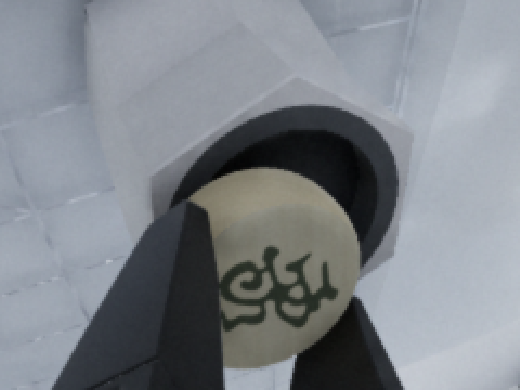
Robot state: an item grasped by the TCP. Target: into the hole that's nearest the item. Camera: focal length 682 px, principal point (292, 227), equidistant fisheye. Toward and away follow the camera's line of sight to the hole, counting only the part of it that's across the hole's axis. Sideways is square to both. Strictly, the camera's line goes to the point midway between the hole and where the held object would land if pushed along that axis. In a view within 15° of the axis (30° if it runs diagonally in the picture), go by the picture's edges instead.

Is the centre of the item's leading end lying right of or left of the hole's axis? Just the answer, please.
Left
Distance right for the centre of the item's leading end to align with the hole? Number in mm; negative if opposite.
10
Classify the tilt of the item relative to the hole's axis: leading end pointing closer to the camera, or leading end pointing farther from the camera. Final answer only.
Farther
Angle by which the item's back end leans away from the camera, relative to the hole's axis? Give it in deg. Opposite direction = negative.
-2
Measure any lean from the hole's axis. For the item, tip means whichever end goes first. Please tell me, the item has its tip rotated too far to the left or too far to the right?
Too far to the left.
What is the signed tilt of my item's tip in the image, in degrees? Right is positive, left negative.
-4°
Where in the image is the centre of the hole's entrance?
(287, 221)
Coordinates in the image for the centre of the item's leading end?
(244, 252)
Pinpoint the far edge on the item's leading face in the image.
(283, 307)
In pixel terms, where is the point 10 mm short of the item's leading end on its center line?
(266, 282)
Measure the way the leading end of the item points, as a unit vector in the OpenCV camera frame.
[-0.43, -0.49, 0.76]
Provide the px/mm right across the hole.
5.4
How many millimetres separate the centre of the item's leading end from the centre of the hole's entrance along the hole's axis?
2 mm
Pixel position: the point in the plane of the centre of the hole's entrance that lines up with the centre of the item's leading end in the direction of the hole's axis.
(241, 247)
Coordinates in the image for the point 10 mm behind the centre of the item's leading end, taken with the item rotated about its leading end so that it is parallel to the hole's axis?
(264, 285)
